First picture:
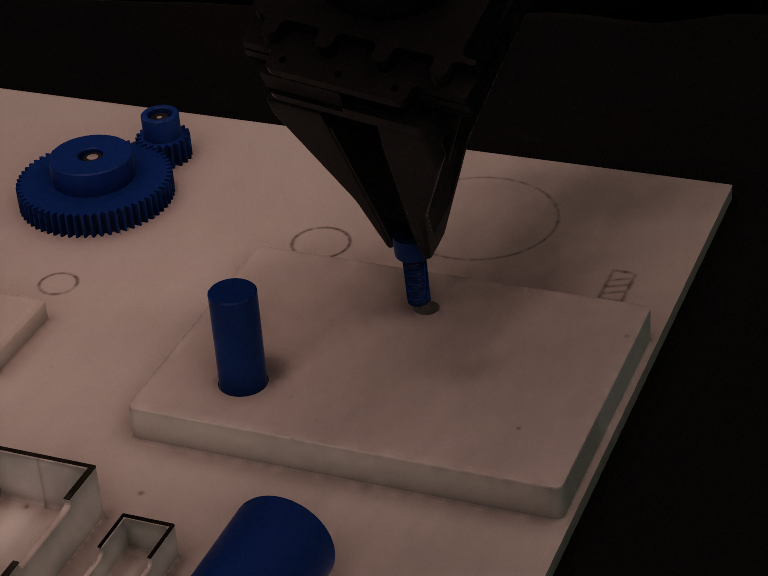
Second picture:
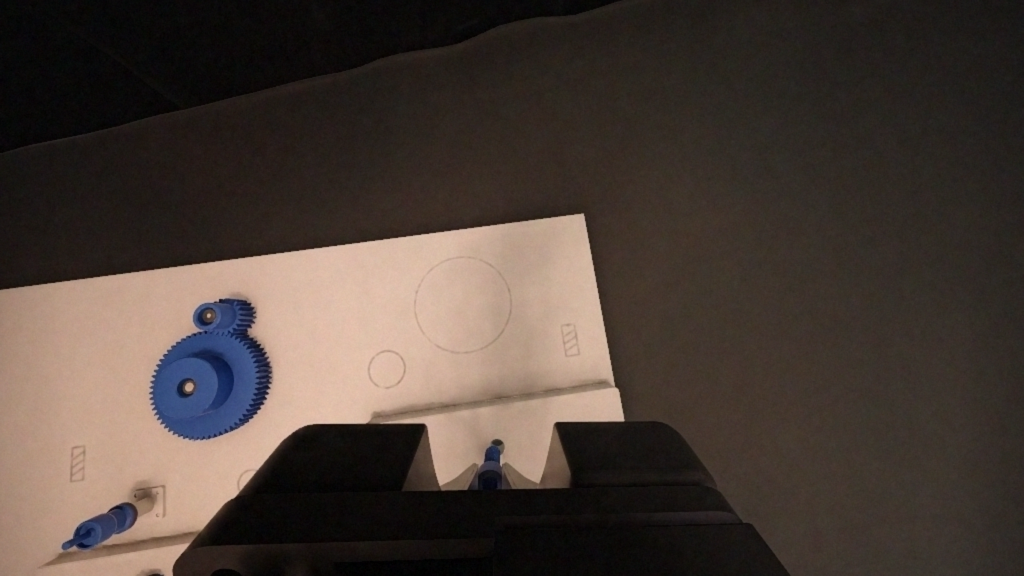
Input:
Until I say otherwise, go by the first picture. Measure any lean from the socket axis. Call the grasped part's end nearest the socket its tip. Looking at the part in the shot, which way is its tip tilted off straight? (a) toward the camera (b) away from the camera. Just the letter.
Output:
b
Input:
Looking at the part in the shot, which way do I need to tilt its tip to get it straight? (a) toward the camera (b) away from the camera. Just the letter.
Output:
a
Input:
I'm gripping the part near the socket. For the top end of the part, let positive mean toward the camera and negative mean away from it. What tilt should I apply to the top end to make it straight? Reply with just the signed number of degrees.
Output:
-4
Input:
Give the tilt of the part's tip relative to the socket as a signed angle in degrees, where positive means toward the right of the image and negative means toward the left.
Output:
+3°
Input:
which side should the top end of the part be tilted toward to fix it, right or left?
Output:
right
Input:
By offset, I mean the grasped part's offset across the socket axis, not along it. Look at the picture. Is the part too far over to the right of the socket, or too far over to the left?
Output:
left
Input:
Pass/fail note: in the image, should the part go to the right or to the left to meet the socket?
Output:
To the right
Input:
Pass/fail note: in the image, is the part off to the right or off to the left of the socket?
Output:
Off to the left
